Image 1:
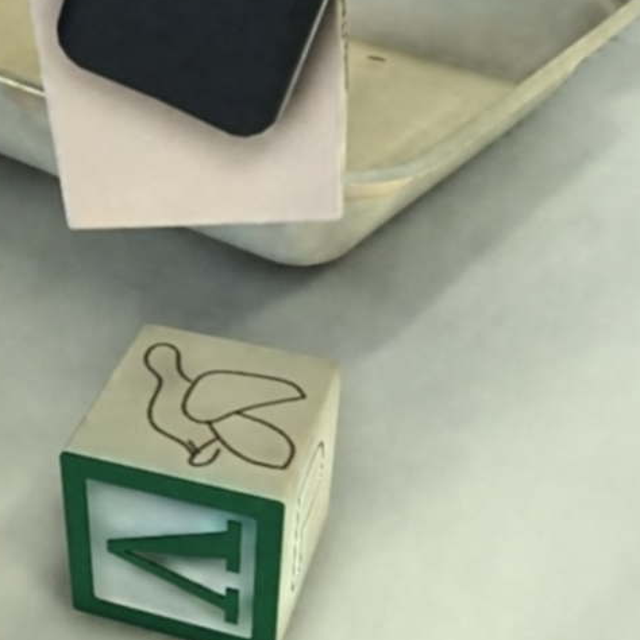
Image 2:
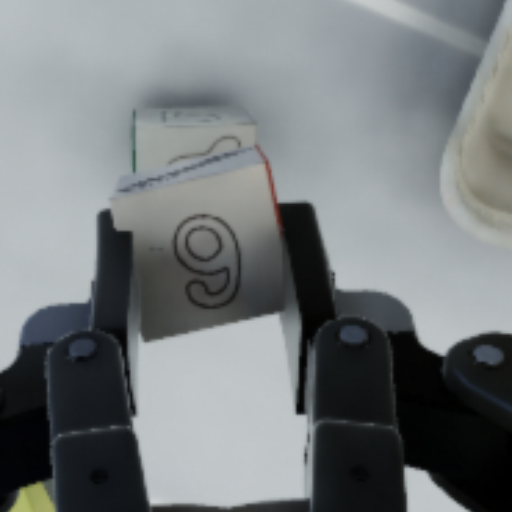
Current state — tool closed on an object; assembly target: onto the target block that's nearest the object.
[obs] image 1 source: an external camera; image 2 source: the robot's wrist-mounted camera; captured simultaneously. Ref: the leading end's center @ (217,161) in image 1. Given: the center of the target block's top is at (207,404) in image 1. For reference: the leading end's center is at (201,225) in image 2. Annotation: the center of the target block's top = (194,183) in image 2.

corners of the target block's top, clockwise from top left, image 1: (143,320), (346,359), (285,506), (55,453)
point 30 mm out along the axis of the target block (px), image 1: (209,202)
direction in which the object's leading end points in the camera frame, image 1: [0.12, 0.78, 0.62]
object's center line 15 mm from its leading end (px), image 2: (203,238)
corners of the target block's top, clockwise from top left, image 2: (130,126), (258,123), (257,239), (134,242)
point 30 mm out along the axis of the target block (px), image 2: (199,215)
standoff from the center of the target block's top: 35.3 mm
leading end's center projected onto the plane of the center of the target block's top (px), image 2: (195,186)
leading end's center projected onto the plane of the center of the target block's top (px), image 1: (213,404)
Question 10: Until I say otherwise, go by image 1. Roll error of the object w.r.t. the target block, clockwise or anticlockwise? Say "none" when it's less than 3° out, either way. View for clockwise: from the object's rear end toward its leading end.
anticlockwise
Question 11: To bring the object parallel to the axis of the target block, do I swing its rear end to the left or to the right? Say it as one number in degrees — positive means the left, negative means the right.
-5.7
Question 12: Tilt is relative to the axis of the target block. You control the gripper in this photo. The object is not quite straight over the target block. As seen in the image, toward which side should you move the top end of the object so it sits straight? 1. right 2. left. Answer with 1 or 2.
1
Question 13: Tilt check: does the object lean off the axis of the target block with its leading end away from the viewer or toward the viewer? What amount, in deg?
1.1° toward
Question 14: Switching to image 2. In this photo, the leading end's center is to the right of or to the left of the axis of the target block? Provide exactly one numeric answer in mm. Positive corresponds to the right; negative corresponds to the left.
0.2
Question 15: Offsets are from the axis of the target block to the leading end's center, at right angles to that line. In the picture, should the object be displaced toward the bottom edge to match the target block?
No
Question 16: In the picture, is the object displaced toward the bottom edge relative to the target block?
Yes
